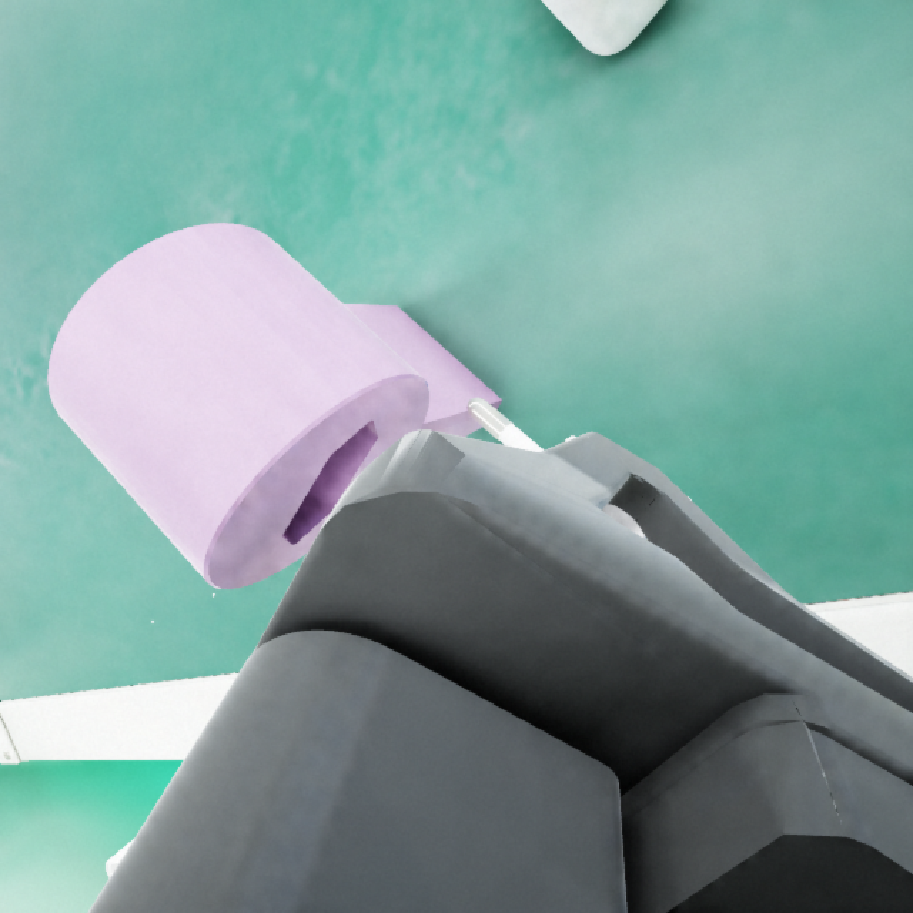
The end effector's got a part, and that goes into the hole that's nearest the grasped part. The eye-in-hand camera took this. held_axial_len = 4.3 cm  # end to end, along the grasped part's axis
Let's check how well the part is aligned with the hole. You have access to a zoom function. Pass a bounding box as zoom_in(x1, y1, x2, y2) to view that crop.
zoom_in(80, 170, 630, 720)
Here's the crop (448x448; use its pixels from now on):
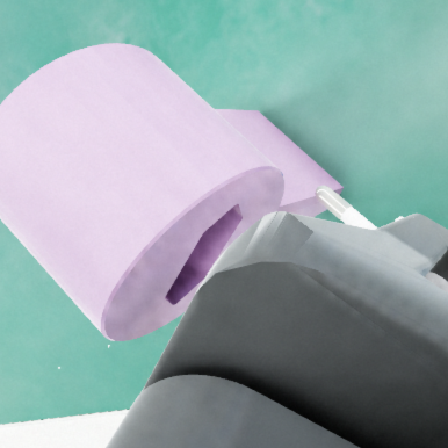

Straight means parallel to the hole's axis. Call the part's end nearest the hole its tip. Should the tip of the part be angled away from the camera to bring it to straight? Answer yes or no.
no

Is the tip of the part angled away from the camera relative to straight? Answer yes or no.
yes

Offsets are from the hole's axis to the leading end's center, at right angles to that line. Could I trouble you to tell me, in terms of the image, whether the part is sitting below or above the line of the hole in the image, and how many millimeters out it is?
Above, 22.9 mm
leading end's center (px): (301,217)
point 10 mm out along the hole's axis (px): (232,286)
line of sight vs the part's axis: 69°
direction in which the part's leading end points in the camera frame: [-0.69, -0.65, 0.32]
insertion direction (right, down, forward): [-0.71, -0.67, 0.21]
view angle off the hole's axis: 72°
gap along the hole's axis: 10.9 mm
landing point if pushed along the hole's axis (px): (268,187)
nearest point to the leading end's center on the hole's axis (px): (234,289)
